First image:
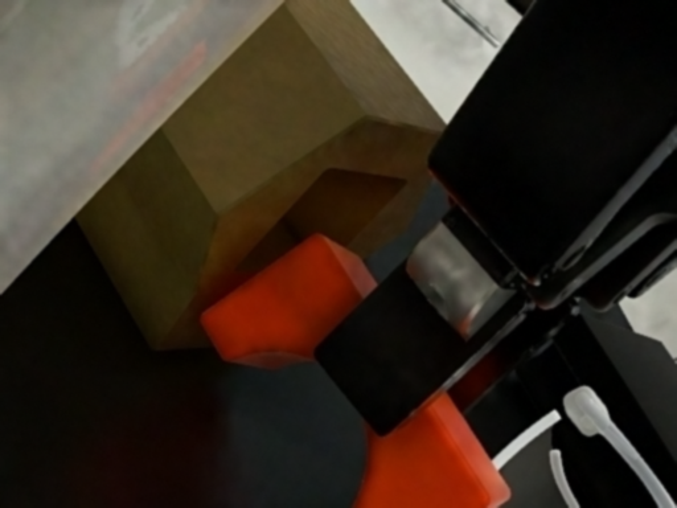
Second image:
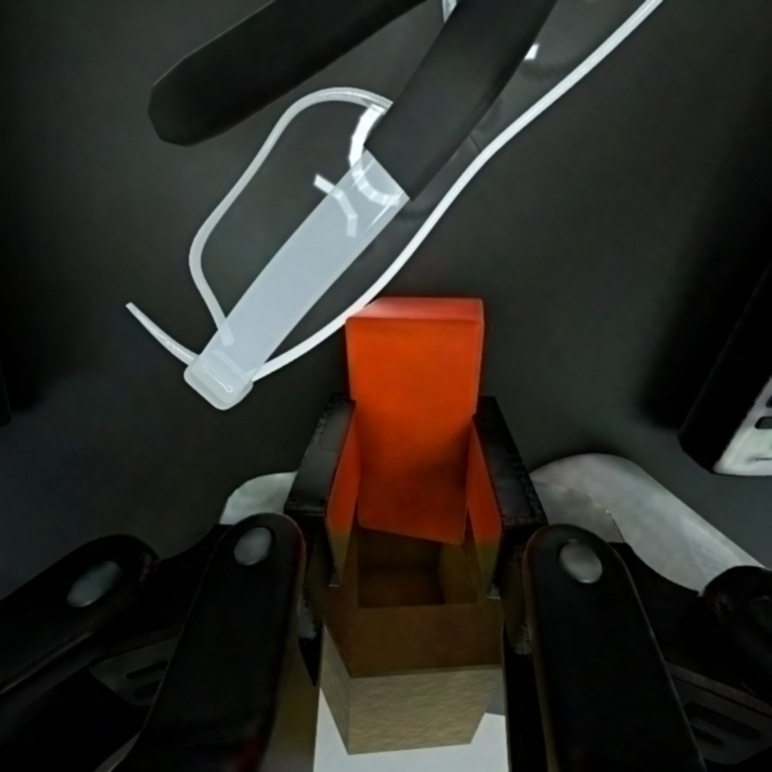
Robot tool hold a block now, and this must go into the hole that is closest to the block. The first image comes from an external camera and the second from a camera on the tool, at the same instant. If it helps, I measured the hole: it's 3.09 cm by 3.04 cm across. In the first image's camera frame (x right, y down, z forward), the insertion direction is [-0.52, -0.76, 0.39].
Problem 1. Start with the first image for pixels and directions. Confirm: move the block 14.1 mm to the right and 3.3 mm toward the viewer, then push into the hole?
Not yet. Swing the block's tail end 6° toward the viewer, pivoting on its leading end. Twist it 19° anticlockwise, as seen from its tail end. Then make that move, and slide it straight in.

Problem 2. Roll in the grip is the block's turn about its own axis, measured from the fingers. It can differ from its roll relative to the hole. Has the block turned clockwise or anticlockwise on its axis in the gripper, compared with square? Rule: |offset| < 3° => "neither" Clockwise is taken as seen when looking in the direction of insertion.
Clockwise
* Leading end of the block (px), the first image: (280, 283)
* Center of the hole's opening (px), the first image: (323, 224)
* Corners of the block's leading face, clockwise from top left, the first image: (195, 316), (317, 229), (357, 253), (248, 330)
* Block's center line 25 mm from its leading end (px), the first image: (342, 383)
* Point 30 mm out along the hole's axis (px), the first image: (402, 338)
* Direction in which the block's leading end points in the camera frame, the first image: [-0.52, -0.81, 0.29]
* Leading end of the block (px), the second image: (417, 500)
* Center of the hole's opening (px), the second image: (410, 549)
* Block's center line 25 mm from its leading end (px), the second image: (418, 433)
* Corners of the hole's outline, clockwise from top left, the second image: (356, 507), (449, 505), (479, 602), (357, 608)
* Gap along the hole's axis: 4.1 mm
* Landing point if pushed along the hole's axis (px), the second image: (416, 510)
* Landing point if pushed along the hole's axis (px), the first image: (270, 267)
